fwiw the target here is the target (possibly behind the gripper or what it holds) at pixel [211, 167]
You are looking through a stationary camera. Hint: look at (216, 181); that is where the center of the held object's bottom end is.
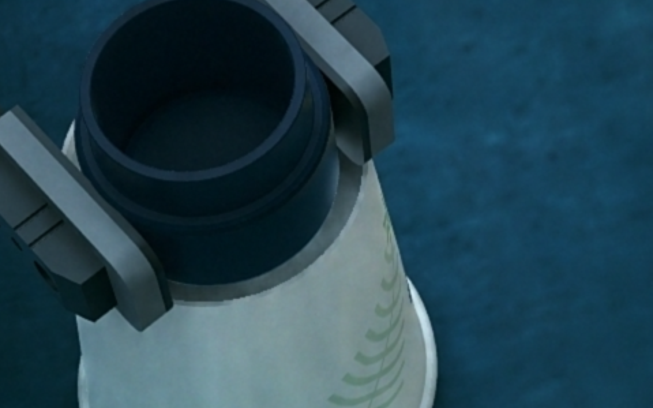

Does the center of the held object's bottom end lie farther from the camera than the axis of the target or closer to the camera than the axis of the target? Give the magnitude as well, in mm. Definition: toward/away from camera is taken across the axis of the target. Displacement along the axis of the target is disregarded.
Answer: closer, 5.9 mm
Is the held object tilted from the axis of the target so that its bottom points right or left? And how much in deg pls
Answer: right, 1°
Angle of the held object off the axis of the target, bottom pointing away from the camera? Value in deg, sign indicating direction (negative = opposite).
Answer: -1
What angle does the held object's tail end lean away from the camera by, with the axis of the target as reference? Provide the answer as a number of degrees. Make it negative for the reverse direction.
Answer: 1
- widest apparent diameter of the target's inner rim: 302 px
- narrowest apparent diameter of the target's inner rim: 257 px
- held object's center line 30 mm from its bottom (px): (192, 85)
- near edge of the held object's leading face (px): (239, 287)
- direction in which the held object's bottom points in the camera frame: [0.14, 0.48, 0.86]
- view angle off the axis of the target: 31°
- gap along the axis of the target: 5.1 mm
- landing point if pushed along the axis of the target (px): (219, 196)
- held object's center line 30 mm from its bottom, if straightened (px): (195, 86)
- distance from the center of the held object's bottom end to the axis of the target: 5.9 mm
